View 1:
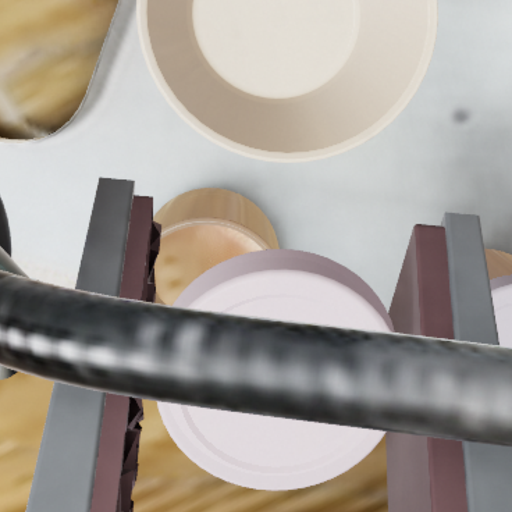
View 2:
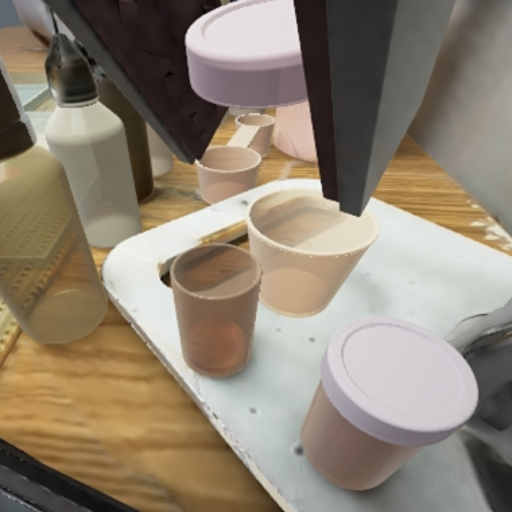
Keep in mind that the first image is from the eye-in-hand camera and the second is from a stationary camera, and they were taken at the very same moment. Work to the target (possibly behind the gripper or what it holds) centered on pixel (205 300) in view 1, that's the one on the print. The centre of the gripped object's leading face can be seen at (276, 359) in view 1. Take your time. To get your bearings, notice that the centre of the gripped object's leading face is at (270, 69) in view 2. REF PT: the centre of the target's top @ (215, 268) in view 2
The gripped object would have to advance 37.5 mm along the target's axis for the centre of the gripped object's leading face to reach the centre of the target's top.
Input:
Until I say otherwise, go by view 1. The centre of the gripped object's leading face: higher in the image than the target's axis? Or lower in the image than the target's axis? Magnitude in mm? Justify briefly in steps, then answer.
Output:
Leading end at (276, 359), target at (205, 300)
Gap along the axis ≈ 37.5 mm
Pushed straight on, it lands at (264, 279)
Its miss has a component of 20.9 px toward the top of the picture
Scale that way ≈ 7.72 px/mm
Offset = 20.9 / 7.72 = 2.7 mm
Answer: 2.7 mm higher
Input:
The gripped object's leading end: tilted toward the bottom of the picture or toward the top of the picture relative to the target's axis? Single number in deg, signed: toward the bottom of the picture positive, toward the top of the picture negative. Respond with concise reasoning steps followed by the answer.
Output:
Leading end at (276, 359)
10 mm back along its center line: (279, 408)
If it were straight, that would be at (281, 388)
The difference has a component of 20.5 px toward the bottom of the picture
At about 10.67 px/mm, that's 20.5 / 10.67 = 1.9 mm
Its rear end leans asin(1.9 / 10) = 11° that way, so its leading end points toward the top of the picture
Answer: -11
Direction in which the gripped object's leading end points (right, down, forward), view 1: [-0.02, -0.35, 0.94]
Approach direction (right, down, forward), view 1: [-0.03, -0.16, 0.99]
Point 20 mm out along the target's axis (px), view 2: (216, 183)
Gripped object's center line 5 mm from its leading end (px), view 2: (271, 25)
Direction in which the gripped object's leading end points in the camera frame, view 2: [0.13, 0.54, 0.83]
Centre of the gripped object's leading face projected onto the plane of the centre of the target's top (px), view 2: (250, 272)
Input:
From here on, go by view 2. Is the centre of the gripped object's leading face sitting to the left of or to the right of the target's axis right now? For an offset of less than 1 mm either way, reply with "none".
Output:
Right
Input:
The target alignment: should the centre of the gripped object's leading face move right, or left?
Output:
Left
